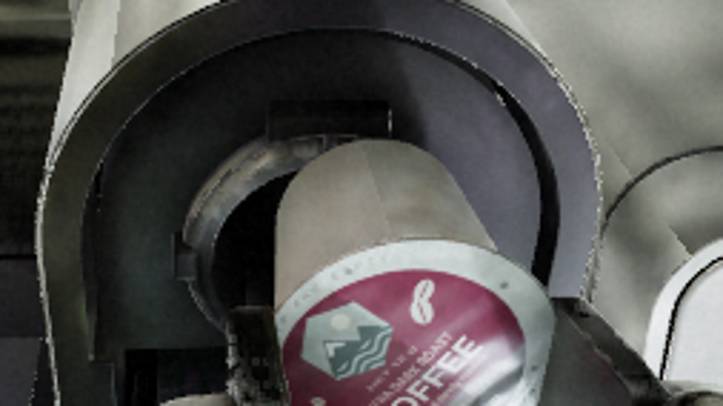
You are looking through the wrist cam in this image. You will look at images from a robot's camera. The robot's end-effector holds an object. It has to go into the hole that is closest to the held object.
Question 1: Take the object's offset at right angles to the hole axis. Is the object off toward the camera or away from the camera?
toward the camera
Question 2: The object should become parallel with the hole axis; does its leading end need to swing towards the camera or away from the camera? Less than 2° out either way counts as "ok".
ok
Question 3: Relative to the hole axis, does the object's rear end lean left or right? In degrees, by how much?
Left, 1°
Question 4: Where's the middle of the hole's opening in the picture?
(323, 263)
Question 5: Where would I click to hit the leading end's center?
(368, 219)
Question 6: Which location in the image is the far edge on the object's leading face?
(384, 291)
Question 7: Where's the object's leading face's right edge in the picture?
(460, 197)
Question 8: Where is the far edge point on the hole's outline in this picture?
(345, 346)
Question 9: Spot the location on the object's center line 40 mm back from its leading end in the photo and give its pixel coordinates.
(403, 347)
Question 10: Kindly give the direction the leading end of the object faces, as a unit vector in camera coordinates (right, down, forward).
[-0.05, -0.56, 0.83]
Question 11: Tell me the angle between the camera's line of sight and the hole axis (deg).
36°
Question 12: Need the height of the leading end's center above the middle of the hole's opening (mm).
1 mm
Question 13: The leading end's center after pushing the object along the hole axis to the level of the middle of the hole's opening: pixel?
(367, 216)
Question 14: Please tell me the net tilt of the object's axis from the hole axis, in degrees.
1°
